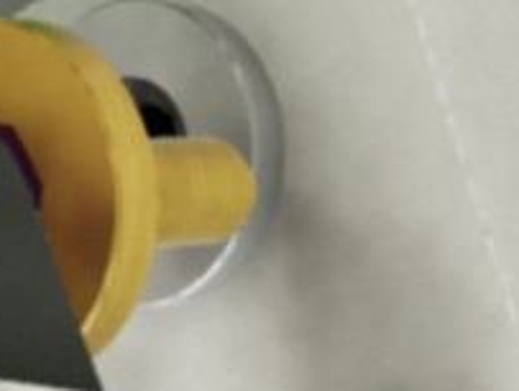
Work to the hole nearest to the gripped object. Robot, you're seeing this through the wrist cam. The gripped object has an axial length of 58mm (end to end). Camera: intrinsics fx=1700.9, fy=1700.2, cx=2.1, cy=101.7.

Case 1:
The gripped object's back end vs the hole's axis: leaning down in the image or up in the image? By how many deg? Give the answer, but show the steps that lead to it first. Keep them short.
Leading end at (231, 188)
20 mm back along its center line: (58, 197)
If it were straight, that would be at (55, 190)
The difference has a component of 7.4 px down in the image
At about 14.64 px/mm, that's 7.4 / 14.64 = 0.5 mm
Its back end leans asin(0.5 / 20) = 1° that way, so its leading end points up in the image
Answer: 1° down
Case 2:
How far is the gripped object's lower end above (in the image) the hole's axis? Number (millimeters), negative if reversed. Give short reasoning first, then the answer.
Leading end at (231, 188), hole at (128, 152)
Gap along the axis ≈ 3.4 mm
Pushed straight in, it lands at (257, 188)
Its miss has a component of 35.7 px down in the image
Scale that way ≈ 12.36 px/mm
Offset = 35.7 / 12.36 = 2.9 mm
Answer: -2.9
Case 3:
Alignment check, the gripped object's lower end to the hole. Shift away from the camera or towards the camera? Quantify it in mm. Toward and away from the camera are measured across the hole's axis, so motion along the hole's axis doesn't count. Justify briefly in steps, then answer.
Leading end at (231, 188), hole at (128, 152)
Gap along the axis ≈ 3.4 mm
Pushed straight in, it lands at (257, 188)
Its miss has a component of 128.8 px towards the camera
Scale that way ≈ 9.77 px/mm
Offset = 128.8 / 9.77 = 13.2 mm
Answer: 13.2 mm away
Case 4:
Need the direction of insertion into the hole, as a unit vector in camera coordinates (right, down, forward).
[0.70, 0.03, 0.71]
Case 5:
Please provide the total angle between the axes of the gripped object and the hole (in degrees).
2
